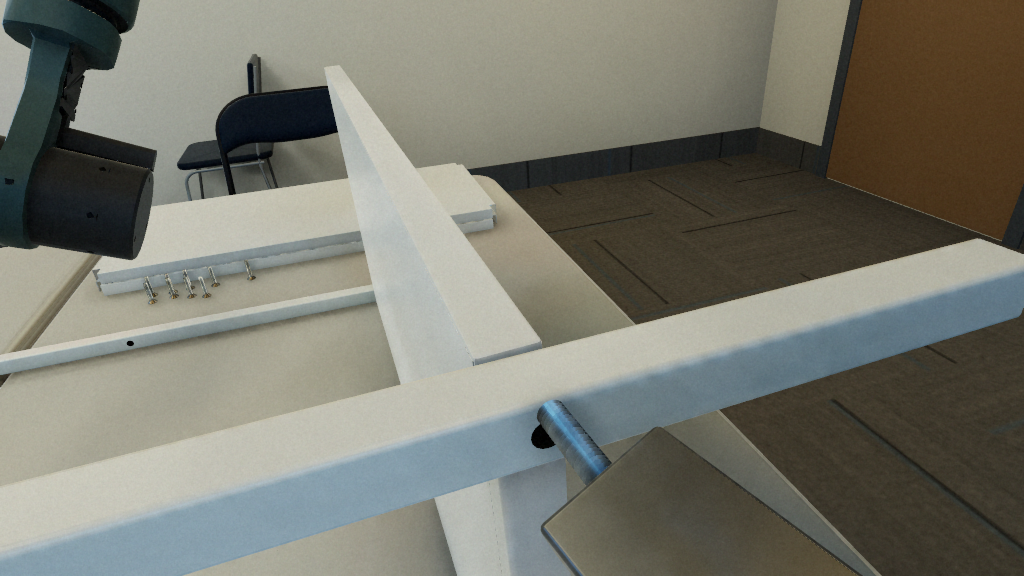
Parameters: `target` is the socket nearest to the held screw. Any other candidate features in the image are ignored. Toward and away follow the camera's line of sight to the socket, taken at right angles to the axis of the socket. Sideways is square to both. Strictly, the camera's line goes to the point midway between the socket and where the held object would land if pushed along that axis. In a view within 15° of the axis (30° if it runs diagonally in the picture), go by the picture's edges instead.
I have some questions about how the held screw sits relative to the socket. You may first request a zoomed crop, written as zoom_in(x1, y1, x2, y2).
zoom_in(410, 250, 630, 470)
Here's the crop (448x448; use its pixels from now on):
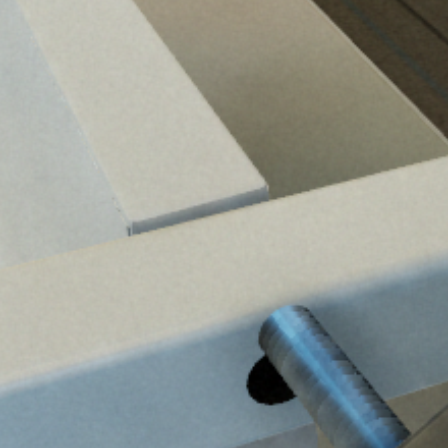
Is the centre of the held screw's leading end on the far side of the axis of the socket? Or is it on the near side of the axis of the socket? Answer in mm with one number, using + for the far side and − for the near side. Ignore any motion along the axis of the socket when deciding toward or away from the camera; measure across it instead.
-10.1
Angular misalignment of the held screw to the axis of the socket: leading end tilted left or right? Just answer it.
Left
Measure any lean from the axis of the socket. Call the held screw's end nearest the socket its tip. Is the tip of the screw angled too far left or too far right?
Too far left
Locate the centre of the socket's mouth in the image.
(281, 375)
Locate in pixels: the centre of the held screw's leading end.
(282, 326)
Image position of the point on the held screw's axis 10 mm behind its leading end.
(346, 407)
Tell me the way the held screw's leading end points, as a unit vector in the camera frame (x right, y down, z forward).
[-0.40, -0.40, 0.82]
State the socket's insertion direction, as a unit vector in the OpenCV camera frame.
[-0.33, -0.44, 0.84]
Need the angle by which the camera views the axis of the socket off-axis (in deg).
47 degrees
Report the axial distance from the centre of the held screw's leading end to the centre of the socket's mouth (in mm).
5.1 mm
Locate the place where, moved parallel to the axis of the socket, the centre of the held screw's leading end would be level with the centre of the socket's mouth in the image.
(258, 287)
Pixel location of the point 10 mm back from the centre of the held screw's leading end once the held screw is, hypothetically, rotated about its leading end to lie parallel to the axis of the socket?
(337, 413)
